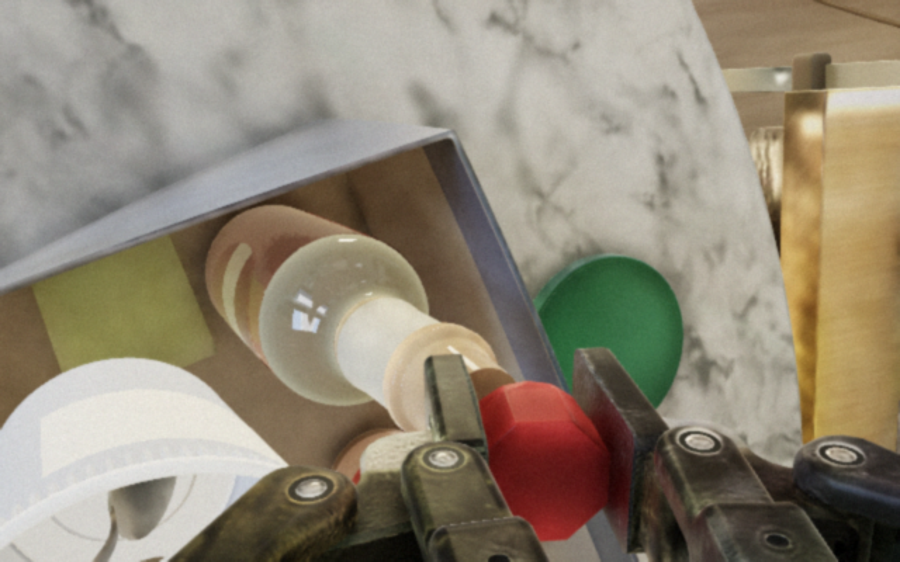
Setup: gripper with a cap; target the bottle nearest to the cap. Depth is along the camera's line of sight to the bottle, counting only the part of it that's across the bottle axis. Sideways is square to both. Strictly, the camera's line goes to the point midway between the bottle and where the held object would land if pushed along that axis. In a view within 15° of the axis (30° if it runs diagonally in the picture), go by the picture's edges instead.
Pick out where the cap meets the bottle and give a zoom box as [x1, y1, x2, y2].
[400, 292, 670, 562]
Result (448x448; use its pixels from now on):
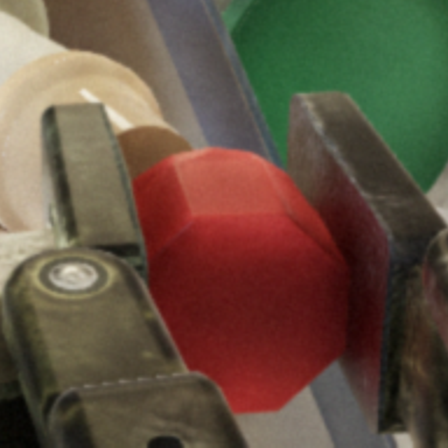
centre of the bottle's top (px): [141, 197]
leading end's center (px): [208, 246]
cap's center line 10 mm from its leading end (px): [226, 293]
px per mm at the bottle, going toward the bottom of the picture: 8.4
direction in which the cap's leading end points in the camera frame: [-0.11, -0.32, 0.94]
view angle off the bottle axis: 33°
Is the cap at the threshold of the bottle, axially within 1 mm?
no
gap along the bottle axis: 16 mm
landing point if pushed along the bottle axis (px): [140, 201]
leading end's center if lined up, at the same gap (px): [208, 241]
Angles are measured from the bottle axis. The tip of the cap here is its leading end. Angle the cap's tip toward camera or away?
toward
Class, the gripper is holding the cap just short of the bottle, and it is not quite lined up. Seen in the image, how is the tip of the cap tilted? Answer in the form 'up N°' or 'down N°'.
up 18°
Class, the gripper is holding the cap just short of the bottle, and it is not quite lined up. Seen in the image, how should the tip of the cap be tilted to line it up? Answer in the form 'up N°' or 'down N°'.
down 18°
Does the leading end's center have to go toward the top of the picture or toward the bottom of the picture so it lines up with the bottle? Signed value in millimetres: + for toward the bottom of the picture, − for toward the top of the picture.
0
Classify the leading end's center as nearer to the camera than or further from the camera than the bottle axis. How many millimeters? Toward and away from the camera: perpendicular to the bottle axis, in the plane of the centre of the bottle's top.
0 mm
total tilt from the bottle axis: 20°
